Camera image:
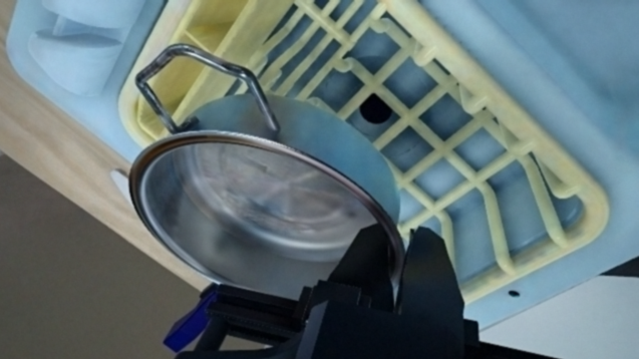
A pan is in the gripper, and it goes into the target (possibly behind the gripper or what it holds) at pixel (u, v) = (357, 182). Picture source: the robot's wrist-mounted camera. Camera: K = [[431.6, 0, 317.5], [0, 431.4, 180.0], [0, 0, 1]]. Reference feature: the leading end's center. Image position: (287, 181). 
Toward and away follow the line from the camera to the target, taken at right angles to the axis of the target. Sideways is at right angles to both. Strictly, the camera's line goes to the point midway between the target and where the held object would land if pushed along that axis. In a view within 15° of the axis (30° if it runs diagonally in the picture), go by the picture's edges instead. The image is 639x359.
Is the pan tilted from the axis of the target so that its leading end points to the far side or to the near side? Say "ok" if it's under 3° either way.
near side
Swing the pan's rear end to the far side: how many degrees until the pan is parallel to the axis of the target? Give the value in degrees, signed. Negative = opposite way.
-14
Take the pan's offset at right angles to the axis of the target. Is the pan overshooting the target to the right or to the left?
left
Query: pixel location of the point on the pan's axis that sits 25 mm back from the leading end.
(266, 230)
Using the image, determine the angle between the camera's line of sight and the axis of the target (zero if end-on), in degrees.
34°
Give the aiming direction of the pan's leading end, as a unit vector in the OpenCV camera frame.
[0.26, -0.72, 0.65]
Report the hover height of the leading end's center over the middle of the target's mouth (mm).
18.0 mm
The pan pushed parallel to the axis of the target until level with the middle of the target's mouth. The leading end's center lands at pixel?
(300, 159)
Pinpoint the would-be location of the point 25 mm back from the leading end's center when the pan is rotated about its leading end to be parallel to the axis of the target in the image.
(265, 218)
